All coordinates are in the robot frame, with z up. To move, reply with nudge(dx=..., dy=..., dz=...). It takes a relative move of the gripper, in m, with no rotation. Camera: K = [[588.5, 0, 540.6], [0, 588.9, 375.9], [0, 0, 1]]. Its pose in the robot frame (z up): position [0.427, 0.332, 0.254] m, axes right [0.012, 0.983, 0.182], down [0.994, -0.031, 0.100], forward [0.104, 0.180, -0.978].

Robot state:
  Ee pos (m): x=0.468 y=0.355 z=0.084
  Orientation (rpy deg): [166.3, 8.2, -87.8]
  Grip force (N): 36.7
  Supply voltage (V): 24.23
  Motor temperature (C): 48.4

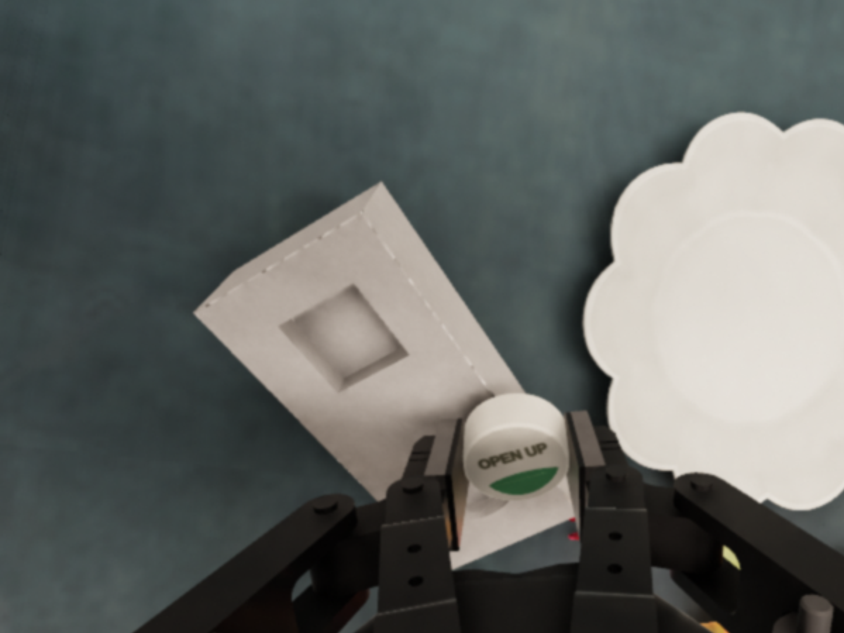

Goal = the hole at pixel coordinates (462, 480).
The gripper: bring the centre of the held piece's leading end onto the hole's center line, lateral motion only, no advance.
nudge(dx=0.023, dy=-0.016, dz=-0.013)
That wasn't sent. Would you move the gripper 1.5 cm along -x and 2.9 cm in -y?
nudge(dx=-0.015, dy=-0.029, dz=0.000)
